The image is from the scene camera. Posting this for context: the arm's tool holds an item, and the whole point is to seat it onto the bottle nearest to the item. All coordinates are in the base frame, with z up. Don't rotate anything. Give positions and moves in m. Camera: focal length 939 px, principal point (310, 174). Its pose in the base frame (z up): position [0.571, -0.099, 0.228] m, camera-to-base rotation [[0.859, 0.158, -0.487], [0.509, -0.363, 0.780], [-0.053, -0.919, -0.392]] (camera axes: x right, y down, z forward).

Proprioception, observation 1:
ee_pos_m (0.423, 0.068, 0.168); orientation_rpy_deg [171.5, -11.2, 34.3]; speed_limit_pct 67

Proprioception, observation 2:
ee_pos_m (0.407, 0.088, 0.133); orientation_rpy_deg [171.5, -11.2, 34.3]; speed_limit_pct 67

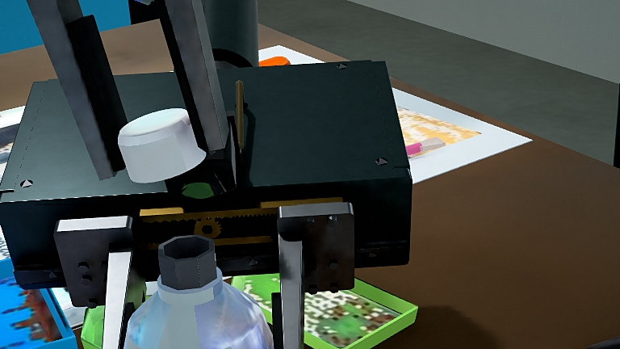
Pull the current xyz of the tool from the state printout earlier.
(0.407, 0.088, 0.133)

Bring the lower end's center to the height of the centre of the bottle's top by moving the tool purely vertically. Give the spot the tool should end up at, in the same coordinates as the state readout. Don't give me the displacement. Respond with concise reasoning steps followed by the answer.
Now at (0.407, 0.088, 0.133)
Move by (0.000, 0.000, -0.027)
x: 0.407 + 0.000 = 0.407
y: 0.088 + 0.000 = 0.088
z: 0.133 - 0.027 = 0.106
So: (0.407, 0.088, 0.106)

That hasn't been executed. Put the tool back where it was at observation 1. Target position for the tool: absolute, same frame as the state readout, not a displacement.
(0.423, 0.068, 0.168)

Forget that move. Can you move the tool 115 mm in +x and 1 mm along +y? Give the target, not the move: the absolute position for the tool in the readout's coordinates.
(0.522, 0.089, 0.133)
